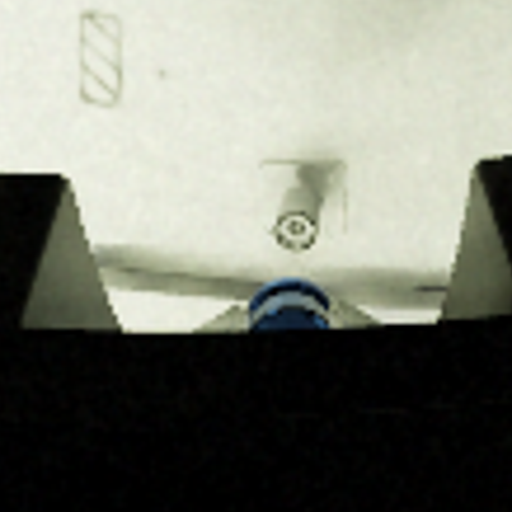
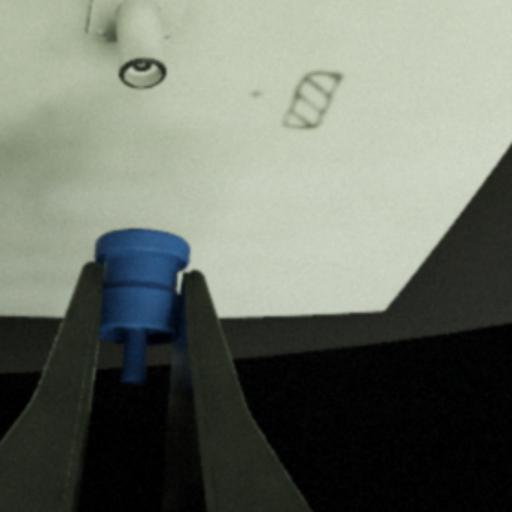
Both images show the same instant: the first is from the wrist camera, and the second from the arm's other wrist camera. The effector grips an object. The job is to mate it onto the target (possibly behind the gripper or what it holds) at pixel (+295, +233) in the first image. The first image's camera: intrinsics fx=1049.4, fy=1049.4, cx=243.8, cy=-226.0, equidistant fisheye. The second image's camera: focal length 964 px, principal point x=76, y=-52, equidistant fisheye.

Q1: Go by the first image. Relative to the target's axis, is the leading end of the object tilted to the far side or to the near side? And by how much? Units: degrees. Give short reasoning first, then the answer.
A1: Leading end at x=290, y=317
10 mm back along its center line: x=291, y=337
If it were straight, that would be at x=284, y=347
The difference has a component of 10.8 px to the near side
At about 5.41 px/mm, that's 10.8 / 5.41 = 2.0 mm
Its back end leans asin(2.0 / 10) = 12° that way, so its leading end points to the far side
=> 12° to the far side
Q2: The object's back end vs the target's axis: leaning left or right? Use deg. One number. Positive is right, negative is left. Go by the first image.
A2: 4
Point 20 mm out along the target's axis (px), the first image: x=285, y=279
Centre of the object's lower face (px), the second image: x=142, y=243
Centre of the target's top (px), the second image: x=143, y=75
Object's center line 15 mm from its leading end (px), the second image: x=136, y=336
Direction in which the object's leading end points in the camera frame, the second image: [0.09, -0.81, 0.58]
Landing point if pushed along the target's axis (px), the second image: x=130, y=74
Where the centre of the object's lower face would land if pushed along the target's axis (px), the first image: x=306, y=233
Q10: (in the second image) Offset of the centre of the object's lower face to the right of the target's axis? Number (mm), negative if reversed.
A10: -2.1
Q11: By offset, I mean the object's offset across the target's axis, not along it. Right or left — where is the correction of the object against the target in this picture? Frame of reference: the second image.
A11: Right
